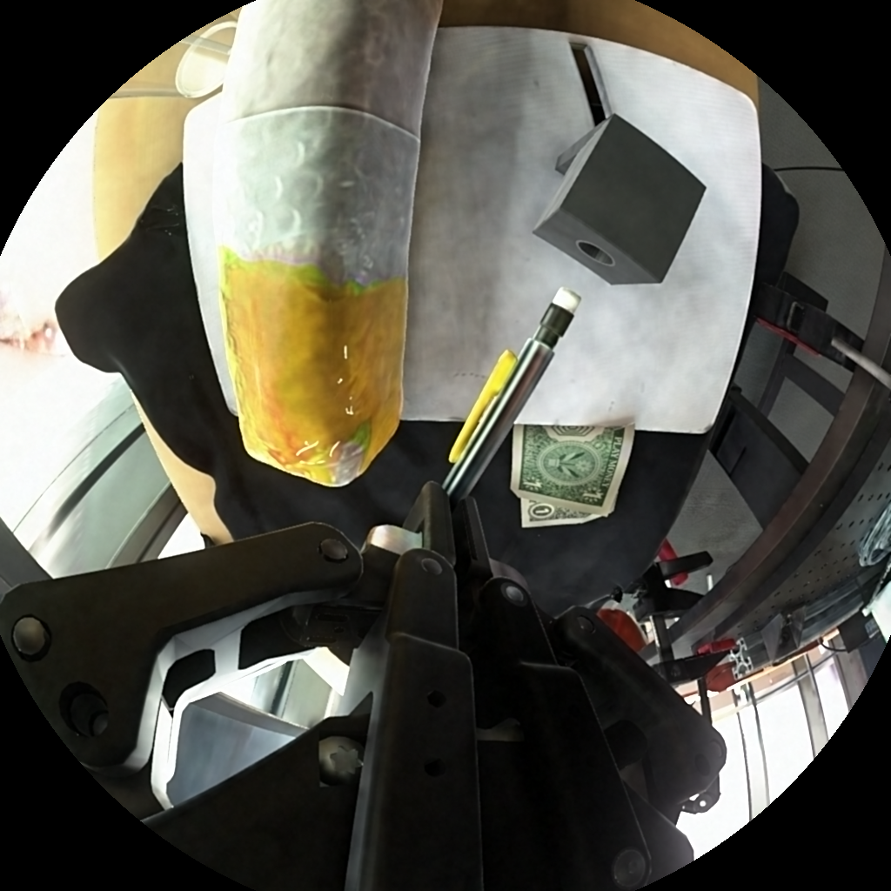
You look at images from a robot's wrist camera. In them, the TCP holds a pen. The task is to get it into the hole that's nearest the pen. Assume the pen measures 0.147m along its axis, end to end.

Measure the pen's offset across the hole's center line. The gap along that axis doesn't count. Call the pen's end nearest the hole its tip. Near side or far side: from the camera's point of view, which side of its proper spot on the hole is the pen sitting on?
Far side
